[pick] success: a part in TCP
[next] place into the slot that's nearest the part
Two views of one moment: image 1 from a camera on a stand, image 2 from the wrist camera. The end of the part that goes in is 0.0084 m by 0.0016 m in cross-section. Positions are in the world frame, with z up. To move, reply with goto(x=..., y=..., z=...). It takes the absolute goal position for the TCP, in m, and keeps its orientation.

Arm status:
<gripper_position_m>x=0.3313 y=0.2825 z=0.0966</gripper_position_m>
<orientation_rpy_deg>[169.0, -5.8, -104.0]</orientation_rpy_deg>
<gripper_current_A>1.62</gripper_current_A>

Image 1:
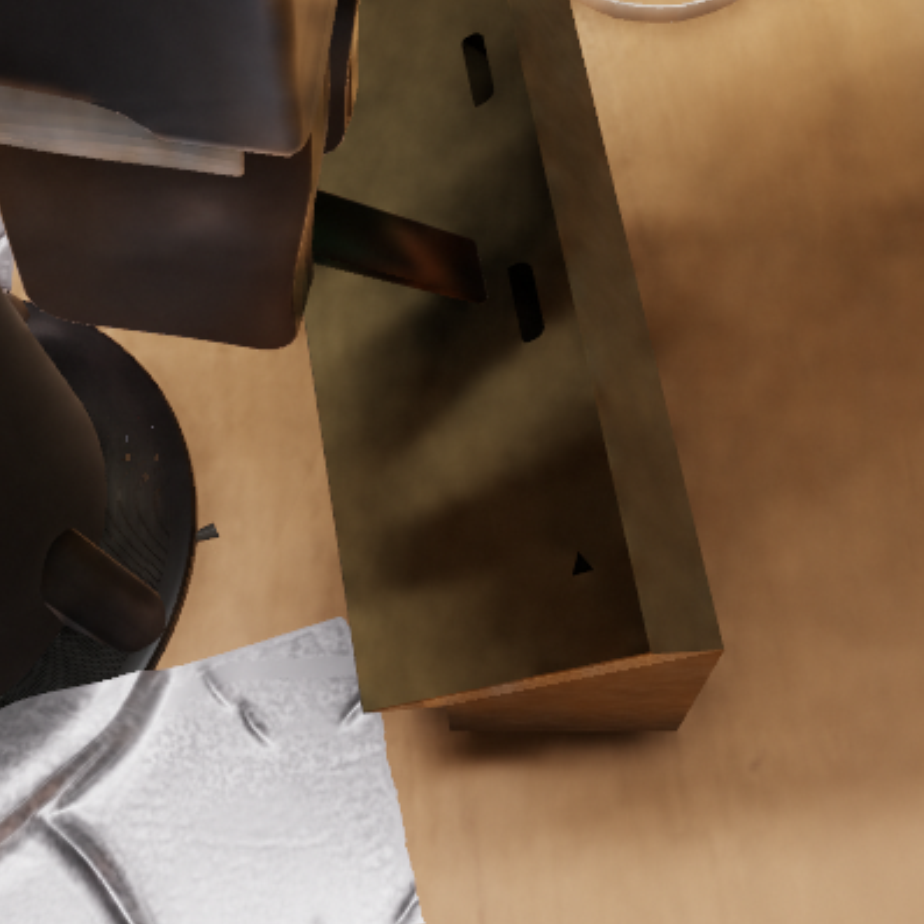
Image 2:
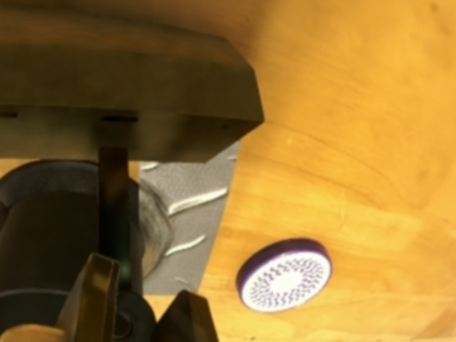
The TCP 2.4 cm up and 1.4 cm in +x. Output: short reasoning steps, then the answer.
Now at x=0.3313 y=0.2825 z=0.0966
Move by x=0.0140 y=0.0000 z=0.0240
x: 0.3313 + 0.0140 = 0.3453
y: 0.2825 + 0.0000 = 0.2825
z: 0.0966 + 0.0240 = 0.1206
=> goto(x=0.3453, y=0.2825, z=0.1206)
